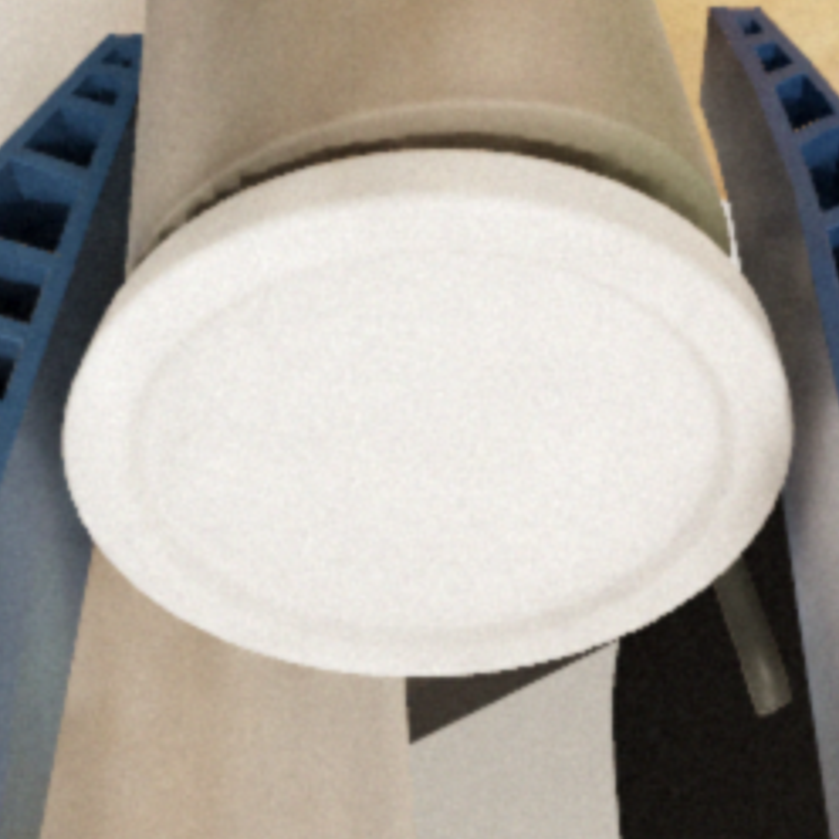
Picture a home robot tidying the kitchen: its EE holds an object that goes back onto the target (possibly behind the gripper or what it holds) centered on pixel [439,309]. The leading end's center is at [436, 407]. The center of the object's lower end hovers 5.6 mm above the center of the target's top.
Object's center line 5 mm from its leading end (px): [434, 478]
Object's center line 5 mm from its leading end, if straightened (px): [445, 485]
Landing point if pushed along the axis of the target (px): [426, 329]
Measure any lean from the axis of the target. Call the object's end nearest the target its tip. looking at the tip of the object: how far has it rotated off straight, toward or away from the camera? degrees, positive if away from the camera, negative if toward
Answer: +10.3°
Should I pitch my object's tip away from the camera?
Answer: No.
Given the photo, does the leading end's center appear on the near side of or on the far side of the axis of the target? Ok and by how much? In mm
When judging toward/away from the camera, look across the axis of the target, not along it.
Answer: Far side, 2.0 mm
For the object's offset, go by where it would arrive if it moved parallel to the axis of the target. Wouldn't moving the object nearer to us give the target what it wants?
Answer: Yes
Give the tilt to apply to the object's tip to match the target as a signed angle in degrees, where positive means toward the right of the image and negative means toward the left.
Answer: -6.5°
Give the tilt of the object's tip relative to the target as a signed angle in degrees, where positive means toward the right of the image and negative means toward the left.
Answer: +6.5°
